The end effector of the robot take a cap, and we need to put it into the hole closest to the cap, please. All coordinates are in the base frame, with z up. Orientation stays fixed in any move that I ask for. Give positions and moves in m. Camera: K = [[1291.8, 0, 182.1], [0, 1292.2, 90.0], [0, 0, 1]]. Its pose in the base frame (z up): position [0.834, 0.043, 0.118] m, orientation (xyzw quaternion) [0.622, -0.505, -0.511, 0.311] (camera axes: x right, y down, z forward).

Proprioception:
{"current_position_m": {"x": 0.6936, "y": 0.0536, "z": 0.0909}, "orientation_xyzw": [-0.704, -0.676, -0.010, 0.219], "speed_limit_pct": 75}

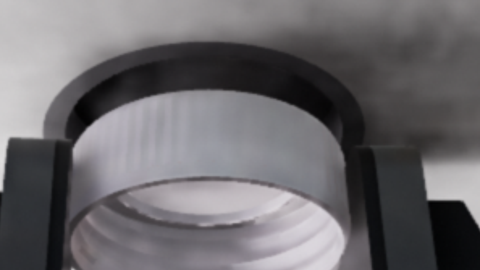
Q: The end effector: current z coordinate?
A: 0.0909 m
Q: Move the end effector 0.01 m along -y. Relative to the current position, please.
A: {"x": 0.0000, "y": -0.0100, "z": 0.0000}
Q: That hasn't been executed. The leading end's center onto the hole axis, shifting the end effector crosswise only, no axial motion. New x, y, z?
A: {"x": 0.6922, "y": 0.0537, "z": 0.0914}
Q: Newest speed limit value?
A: 75%
